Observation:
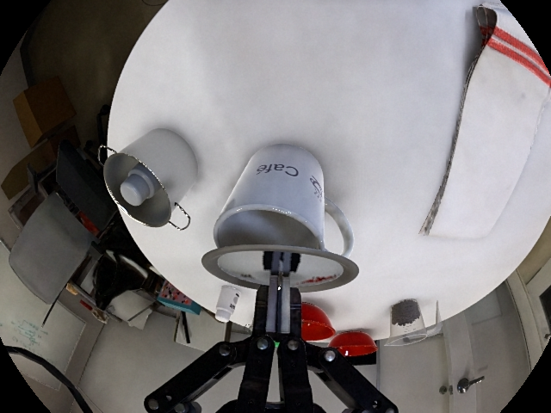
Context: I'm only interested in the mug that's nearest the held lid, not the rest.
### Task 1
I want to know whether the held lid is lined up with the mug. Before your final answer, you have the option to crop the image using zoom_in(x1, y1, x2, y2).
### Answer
zoom_in(170, 130, 440, 400)
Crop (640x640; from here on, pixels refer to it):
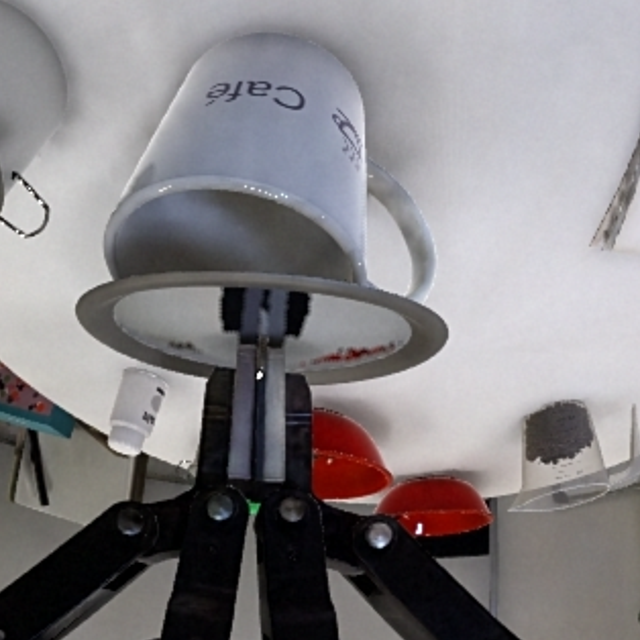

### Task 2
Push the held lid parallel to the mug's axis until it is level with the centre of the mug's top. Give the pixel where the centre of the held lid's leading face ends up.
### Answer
(270, 282)

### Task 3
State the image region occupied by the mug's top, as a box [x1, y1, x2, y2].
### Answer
[102, 182, 363, 353]

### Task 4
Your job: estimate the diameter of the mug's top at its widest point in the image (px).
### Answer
267 px

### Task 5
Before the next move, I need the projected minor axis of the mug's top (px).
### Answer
164 px

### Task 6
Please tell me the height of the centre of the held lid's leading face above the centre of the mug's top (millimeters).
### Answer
19 mm

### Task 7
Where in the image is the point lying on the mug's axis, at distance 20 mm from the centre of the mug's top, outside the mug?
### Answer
(215, 339)

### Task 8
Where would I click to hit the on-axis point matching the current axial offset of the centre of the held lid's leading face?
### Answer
(215, 337)

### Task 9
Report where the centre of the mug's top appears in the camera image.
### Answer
(228, 284)

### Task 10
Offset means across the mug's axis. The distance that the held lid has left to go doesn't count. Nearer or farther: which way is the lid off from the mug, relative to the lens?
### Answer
Nearer

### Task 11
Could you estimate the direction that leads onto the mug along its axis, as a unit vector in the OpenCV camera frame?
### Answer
[0.16, -0.64, 0.75]

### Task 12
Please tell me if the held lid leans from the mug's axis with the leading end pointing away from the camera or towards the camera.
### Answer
towards

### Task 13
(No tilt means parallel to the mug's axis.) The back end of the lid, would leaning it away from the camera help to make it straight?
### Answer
No

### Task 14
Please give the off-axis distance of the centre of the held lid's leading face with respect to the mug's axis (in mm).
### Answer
13 mm
